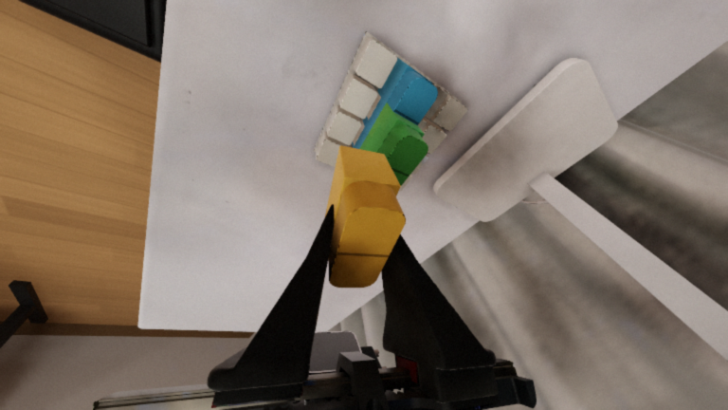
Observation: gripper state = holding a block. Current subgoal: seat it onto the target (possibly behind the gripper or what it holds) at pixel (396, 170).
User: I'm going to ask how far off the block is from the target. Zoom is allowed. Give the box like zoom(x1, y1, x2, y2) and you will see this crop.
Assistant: zoom(190, 70, 480, 360)
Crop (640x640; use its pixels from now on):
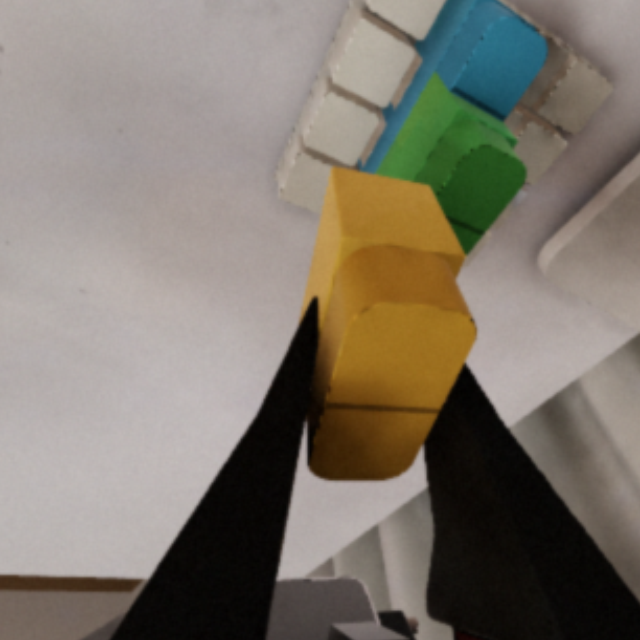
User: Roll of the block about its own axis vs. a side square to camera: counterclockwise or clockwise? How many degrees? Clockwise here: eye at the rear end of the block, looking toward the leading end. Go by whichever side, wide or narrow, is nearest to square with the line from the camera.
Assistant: Clockwise, 22°
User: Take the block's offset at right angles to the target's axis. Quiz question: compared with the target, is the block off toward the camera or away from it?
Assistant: Toward it
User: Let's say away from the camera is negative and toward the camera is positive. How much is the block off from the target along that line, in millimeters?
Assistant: +14.8 mm
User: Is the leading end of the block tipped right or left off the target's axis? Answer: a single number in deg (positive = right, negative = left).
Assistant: -1
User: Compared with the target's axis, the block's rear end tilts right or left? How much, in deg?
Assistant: Right, 1°
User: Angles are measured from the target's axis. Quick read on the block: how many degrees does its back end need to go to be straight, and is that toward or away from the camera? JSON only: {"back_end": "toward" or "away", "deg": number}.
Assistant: {"back_end": "away", "deg": 6}
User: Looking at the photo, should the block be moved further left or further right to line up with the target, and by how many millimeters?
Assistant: Further right, 36.7 mm
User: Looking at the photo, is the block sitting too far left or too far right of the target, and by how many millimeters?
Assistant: Too far left, 36.7 mm
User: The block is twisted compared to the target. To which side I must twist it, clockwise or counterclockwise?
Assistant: Clockwise
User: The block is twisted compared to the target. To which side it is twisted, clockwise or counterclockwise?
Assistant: Counterclockwise
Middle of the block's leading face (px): (357, 265)
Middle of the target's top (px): (456, 222)
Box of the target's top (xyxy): [395, 146, 526, 283]
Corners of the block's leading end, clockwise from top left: (331, 165), (430, 185), (377, 339), (296, 331)
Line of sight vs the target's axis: 39°
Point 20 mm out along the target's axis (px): (472, 256)
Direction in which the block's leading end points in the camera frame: [-0.15, -0.62, 0.77]
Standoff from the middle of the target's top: 22.9 mm
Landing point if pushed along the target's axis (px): (350, 223)
